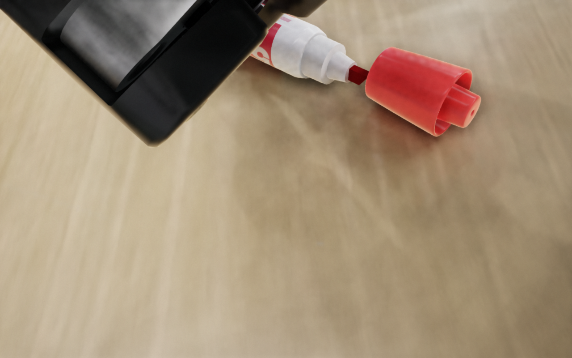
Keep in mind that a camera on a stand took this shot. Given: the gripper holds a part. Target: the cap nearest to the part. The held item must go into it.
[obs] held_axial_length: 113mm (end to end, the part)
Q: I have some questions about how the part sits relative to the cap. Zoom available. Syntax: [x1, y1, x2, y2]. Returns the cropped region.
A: [270, 0, 420, 150]
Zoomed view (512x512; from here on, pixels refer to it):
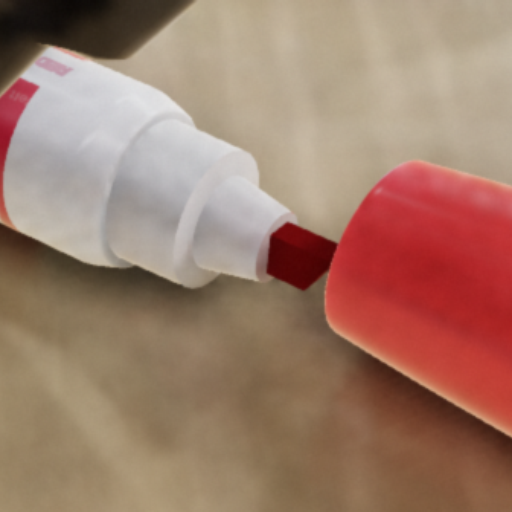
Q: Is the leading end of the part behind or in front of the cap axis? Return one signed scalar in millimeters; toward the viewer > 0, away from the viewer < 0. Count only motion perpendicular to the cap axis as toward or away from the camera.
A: -0.4
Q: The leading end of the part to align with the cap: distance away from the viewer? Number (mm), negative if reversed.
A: -0.4
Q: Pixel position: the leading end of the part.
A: [340, 268]
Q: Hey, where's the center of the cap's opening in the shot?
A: [379, 248]
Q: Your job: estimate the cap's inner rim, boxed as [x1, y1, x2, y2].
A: [331, 167, 426, 325]
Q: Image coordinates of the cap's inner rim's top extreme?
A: [417, 168]
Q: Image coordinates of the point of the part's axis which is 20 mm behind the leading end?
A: [155, 185]
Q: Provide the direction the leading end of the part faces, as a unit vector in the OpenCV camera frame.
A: [0.76, 0.47, -0.44]
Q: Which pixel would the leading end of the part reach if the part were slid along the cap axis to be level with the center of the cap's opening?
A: [366, 279]
